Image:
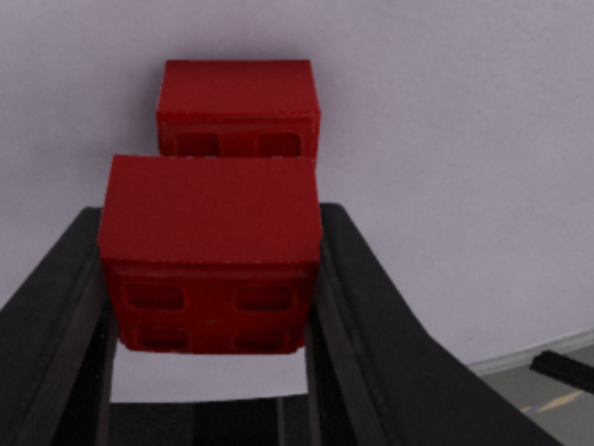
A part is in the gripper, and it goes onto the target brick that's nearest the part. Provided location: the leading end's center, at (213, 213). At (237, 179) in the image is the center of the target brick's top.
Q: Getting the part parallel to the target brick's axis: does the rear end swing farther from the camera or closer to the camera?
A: Closer
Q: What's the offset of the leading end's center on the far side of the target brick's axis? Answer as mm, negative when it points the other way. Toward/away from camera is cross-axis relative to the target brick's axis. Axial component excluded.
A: -7.2
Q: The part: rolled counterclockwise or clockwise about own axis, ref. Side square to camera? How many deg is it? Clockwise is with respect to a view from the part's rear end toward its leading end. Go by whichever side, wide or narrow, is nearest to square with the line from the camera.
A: 2 degrees counterclockwise
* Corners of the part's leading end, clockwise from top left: (111, 153), (314, 155), (298, 258), (131, 255)
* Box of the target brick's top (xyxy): [161, 122, 315, 227]
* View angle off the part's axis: 55 degrees
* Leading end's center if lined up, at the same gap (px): (238, 241)
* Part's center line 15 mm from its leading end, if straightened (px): (211, 279)
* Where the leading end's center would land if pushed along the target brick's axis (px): (216, 152)
